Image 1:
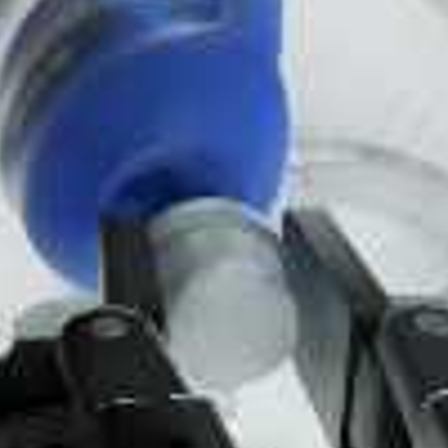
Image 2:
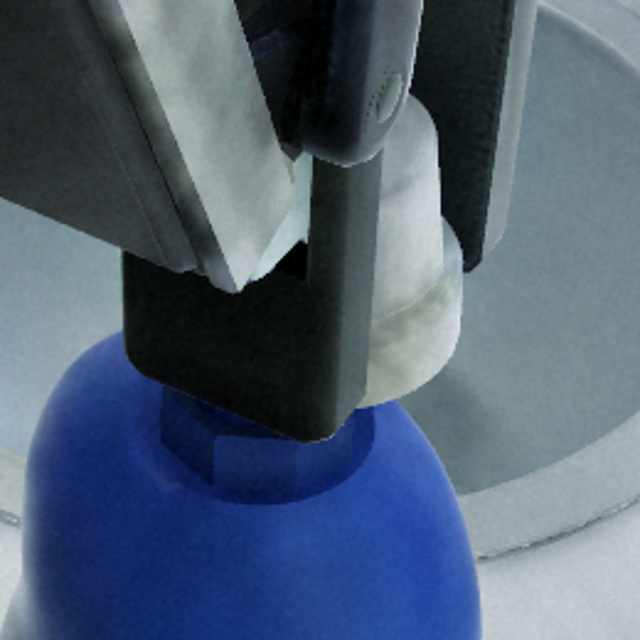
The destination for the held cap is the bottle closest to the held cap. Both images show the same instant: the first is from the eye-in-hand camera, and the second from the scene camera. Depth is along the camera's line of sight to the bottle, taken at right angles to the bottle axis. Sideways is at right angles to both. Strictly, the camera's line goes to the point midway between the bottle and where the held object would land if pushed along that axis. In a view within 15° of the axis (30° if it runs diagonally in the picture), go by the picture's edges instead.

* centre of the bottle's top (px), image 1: [172, 235]
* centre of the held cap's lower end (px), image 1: [206, 267]
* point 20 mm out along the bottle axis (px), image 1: [192, 290]
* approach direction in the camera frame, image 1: [-0.03, -0.37, 0.93]
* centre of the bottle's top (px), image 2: [261, 370]
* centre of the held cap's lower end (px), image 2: [327, 324]
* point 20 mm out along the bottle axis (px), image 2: [273, 210]
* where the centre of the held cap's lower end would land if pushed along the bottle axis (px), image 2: [324, 356]
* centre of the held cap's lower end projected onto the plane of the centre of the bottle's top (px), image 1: [202, 257]
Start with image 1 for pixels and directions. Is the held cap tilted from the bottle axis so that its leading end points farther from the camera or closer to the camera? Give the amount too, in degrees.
farther, 4°
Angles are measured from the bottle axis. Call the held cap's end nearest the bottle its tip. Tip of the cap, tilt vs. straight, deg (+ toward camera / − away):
-4°
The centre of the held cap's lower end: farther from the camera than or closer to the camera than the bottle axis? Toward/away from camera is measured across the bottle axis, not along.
farther
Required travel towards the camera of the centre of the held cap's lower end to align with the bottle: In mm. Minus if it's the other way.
6
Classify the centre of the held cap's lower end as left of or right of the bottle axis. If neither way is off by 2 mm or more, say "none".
right
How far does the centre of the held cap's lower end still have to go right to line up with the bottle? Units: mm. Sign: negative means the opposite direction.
-3
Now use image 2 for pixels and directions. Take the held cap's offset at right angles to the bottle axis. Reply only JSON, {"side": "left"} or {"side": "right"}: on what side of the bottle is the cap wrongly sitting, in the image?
{"side": "right"}
